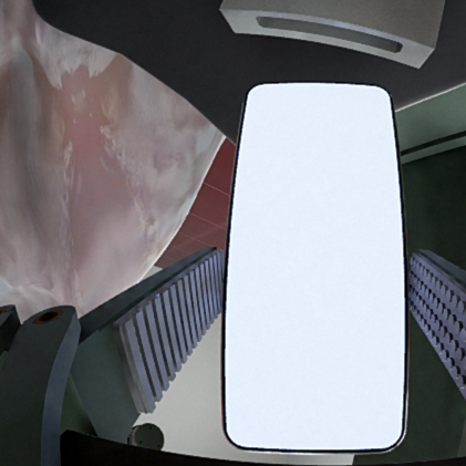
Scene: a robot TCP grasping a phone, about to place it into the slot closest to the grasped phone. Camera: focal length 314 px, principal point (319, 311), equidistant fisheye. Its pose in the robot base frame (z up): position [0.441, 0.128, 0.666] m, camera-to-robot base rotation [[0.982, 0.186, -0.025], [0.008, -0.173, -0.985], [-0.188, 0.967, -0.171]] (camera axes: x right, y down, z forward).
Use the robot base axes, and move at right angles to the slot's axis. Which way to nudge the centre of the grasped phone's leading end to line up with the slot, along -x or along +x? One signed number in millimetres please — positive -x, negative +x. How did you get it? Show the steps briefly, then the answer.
Move right ≈ -3.1 mm, along [0.98, -0.20, -0.03]
Move to the far side ≈ 0.6 mm, along [-0.19, -0.84, -0.51]
x: -3.1 × 0.98 + 0.6 × -0.19 = -3.2 mm
So: 3.2
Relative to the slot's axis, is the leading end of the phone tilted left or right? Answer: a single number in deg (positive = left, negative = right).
9
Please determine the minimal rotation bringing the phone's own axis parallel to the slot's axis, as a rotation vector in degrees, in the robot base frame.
[25, -13, -6]
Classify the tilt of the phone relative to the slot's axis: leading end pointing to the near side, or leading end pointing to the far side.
Far side
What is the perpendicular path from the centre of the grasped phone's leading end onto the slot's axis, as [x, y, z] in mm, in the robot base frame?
[-3.1, 0.1, -0.2]
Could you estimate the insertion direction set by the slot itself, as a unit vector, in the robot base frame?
[0.07, 0.51, -0.86]
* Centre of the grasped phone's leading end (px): (319, 85)
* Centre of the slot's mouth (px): (328, 31)
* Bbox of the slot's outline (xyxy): [254, 15, 404, 54]
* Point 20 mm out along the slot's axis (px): (319, 62)
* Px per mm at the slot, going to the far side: 0.9
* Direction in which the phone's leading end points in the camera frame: [0.01, -1.00, 0.07]
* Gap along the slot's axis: 33.0 mm
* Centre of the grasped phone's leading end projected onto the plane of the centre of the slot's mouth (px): (334, 31)
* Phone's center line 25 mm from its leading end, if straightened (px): (306, 131)
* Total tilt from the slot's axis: 29 deg
